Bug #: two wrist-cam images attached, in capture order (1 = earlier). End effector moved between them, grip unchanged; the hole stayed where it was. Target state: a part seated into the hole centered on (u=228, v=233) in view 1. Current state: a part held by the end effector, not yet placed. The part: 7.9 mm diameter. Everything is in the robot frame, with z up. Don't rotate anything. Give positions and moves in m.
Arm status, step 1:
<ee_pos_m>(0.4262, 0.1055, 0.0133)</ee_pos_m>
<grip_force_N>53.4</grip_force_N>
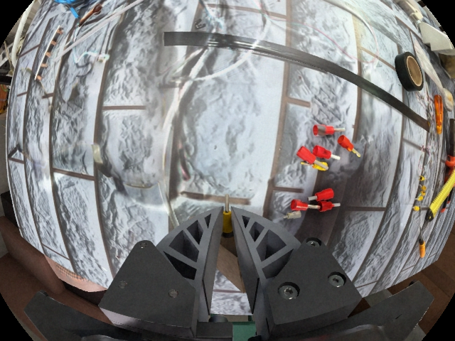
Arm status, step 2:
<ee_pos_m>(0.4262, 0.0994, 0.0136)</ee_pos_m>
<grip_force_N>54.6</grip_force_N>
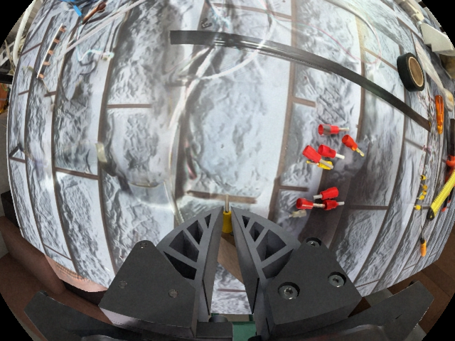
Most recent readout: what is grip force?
54.6 N
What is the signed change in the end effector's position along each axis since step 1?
(0.0000, -0.0061, 0.0003)
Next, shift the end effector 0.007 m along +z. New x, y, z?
(0.4262, 0.0994, 0.0206)
